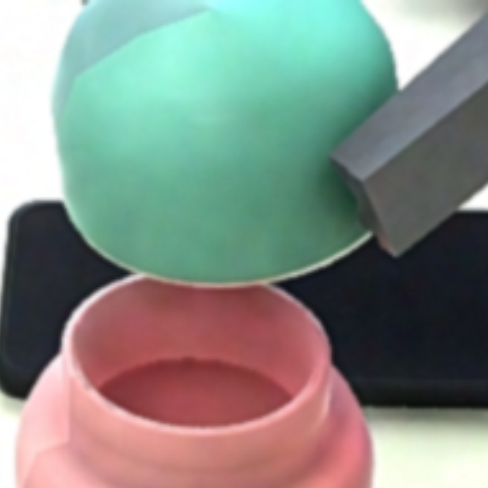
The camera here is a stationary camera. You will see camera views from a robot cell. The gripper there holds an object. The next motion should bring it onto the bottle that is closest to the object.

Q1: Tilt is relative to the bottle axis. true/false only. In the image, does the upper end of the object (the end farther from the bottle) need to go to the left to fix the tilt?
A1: false

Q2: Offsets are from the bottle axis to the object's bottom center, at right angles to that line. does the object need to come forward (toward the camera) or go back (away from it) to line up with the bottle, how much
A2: forward, 25.9 mm

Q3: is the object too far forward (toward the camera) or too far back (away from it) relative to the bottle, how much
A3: too far back, 25.9 mm

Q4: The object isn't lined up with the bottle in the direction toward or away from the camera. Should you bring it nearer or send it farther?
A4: Nearer

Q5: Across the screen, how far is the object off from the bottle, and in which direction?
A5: 7.3 mm to the right

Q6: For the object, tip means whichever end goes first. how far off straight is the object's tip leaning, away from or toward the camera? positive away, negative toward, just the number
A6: +2°
